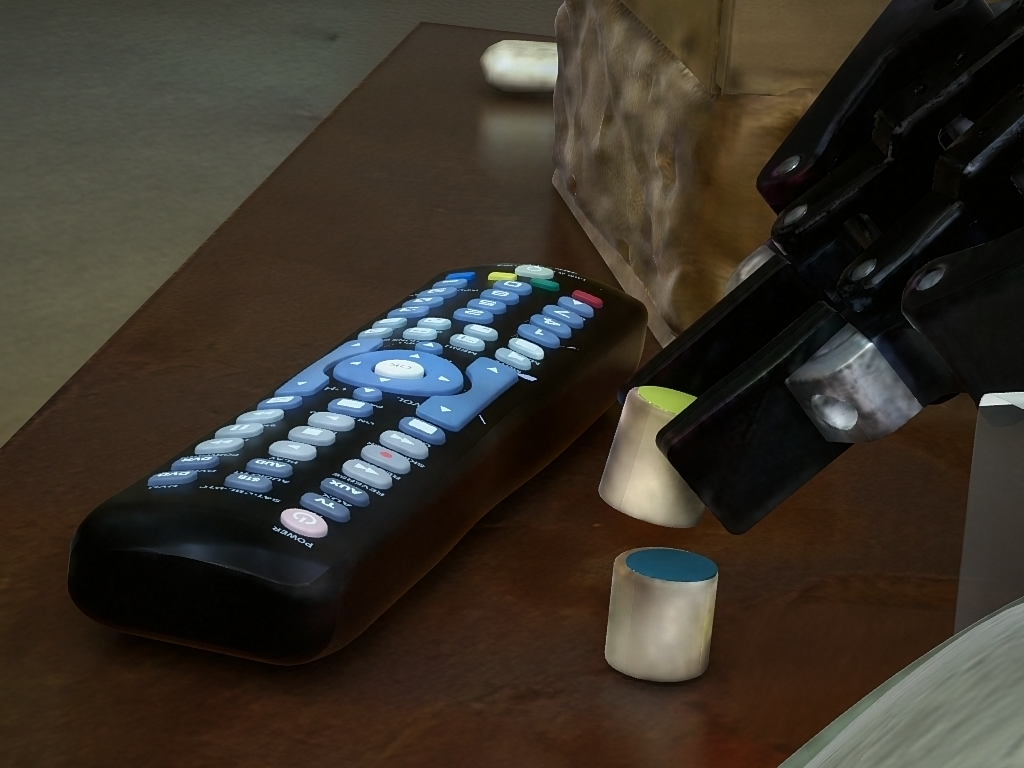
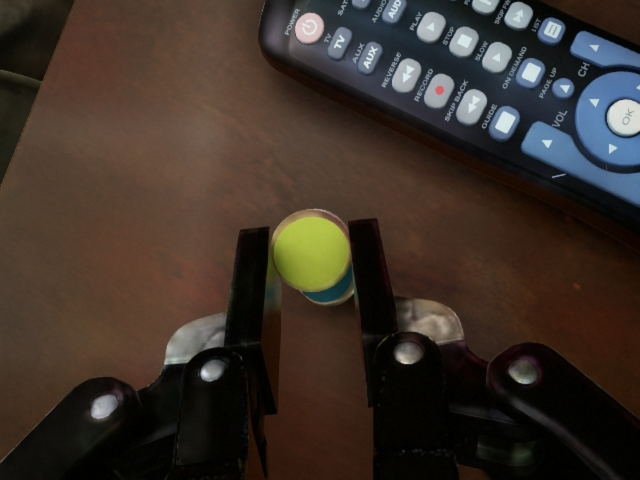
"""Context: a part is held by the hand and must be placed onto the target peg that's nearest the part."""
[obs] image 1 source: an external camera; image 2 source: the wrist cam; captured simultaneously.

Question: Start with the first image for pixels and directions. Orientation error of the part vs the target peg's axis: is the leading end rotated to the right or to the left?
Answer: left
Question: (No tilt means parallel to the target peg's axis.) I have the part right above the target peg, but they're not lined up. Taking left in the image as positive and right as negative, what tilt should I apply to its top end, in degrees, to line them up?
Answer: 11°
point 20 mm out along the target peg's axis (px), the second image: (323, 260)
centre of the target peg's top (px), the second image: (326, 268)
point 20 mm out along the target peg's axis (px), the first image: (678, 453)
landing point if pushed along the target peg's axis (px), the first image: (642, 567)
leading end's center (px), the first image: (648, 508)
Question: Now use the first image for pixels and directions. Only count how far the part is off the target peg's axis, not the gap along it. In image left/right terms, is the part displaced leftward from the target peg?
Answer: Yes
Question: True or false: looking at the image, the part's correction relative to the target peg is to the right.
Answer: True
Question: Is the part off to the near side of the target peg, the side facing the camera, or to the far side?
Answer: near
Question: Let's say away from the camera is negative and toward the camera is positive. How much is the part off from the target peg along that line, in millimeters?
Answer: +3.5 mm
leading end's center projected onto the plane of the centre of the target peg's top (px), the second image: (317, 251)
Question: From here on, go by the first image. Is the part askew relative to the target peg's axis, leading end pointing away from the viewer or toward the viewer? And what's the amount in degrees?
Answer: 3° toward
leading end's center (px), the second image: (314, 245)
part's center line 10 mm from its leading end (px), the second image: (313, 248)
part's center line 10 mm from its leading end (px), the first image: (665, 454)
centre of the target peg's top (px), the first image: (666, 562)
